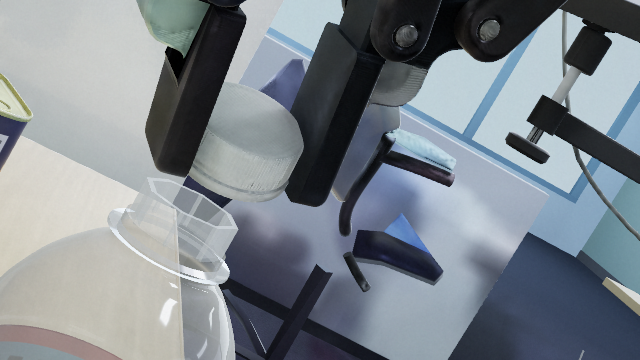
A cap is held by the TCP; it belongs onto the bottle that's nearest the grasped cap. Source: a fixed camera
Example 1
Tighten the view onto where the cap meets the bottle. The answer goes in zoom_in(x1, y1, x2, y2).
zoom_in(90, 40, 300, 250)
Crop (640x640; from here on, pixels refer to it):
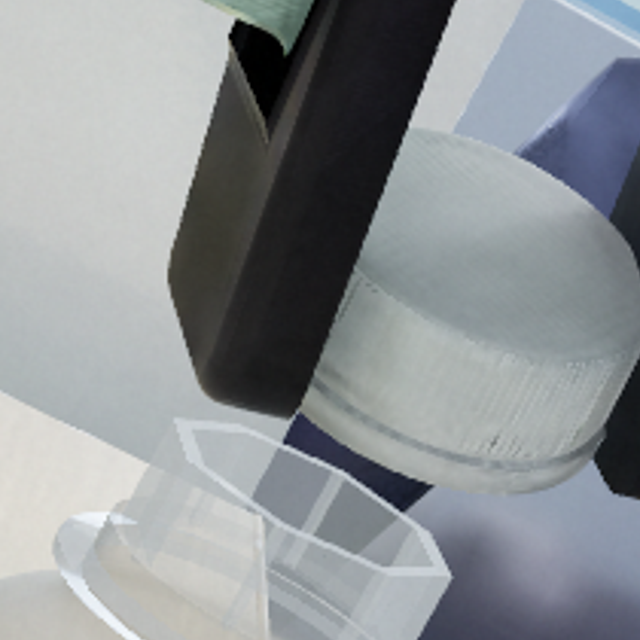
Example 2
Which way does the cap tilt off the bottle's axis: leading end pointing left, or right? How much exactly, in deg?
2 degrees right
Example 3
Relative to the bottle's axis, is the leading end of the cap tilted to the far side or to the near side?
Far side
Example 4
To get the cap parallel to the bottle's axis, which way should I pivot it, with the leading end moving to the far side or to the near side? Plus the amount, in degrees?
22 degrees to the near side
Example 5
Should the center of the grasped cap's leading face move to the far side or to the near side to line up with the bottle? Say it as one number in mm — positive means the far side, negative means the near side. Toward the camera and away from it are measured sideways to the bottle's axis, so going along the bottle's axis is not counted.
-3
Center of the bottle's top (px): (313, 497)
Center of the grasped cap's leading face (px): (423, 363)
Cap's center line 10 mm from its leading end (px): (475, 261)
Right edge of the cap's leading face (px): (594, 452)
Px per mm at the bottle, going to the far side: 3.4
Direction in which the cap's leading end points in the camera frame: [-0.43, 0.73, 0.52]
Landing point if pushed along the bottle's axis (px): (346, 502)
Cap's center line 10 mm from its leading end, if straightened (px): (487, 248)
